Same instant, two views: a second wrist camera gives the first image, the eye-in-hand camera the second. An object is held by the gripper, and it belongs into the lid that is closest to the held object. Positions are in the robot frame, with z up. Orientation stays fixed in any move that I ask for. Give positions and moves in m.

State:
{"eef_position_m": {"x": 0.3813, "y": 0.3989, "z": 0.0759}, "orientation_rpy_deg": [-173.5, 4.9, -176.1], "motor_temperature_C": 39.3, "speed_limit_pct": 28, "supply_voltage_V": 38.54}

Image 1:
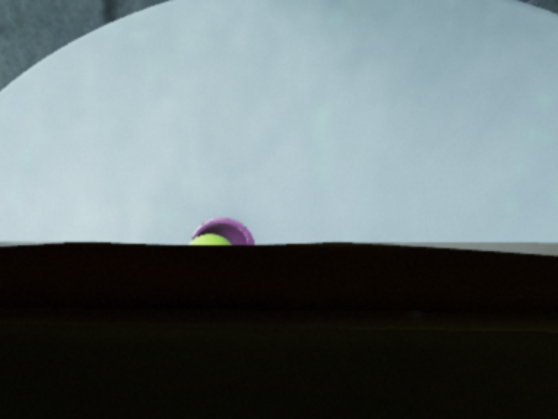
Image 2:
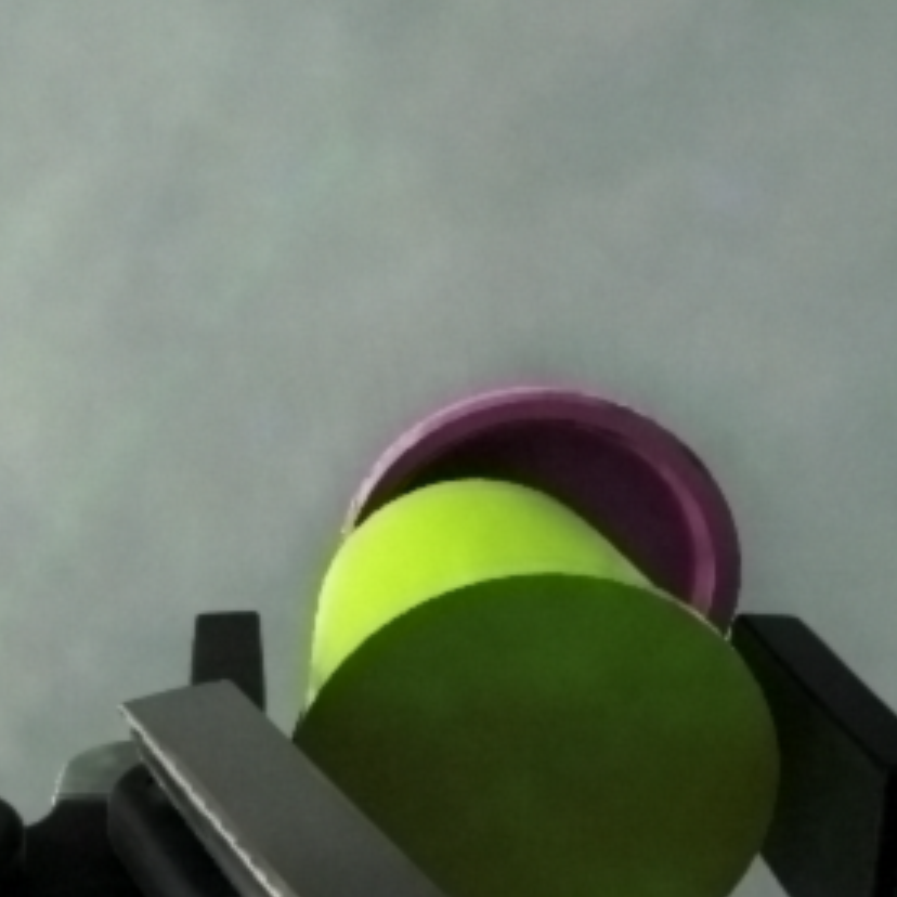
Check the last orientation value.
[-173.5, 4.9, -176.1]
